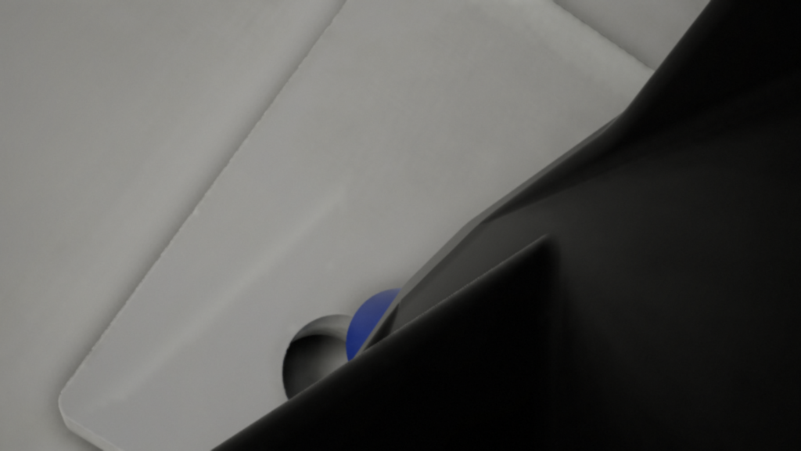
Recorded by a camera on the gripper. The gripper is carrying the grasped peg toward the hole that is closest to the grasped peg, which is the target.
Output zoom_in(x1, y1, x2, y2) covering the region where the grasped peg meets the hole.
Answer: zoom_in(170, 71, 550, 451)
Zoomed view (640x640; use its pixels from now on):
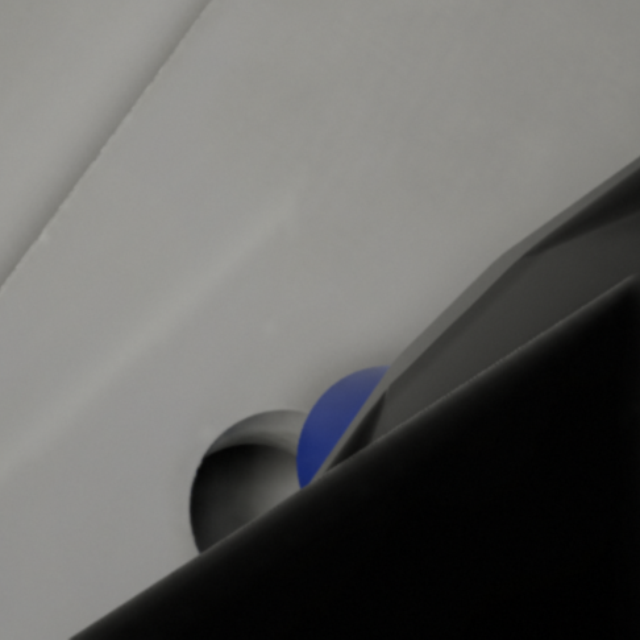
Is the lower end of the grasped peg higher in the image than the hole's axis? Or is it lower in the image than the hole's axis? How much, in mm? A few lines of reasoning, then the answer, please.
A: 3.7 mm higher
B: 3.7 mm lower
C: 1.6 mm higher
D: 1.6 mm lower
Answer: Leading end at [386, 459], hole at [290, 508]
Gap along the axis ≈ 4.8 mm
Pushed straight in, it lands at [369, 471]
Its miss has a component of 42.6 px up in the image
Scale that way ≈ 11.55 px/mm
Offset = 42.6 / 11.55 = 3.7 mm
Answer: A
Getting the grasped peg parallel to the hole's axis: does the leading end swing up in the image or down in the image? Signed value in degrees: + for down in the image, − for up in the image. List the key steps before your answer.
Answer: Leading end at [386, 459]
10 mm back along its center line: [424, 464]
If it were straight, that would be at [425, 433]
The difference has a component of 30.4 px down in the image
At about 12.65 px/mm, that's 30.4 / 12.65 = 2.4 mm
Its rear end leans asin(2.4 / 10) = 14° that way, so its leading end points up in the image
Answer: 14
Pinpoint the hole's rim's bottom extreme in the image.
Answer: [288, 612]
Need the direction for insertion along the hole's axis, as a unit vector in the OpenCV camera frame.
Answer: [-0.31, 0.33, 0.89]
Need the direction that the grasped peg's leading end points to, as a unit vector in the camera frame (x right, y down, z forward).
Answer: [-0.29, 0.10, 0.95]
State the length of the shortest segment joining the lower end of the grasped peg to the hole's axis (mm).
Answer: 7.9 mm
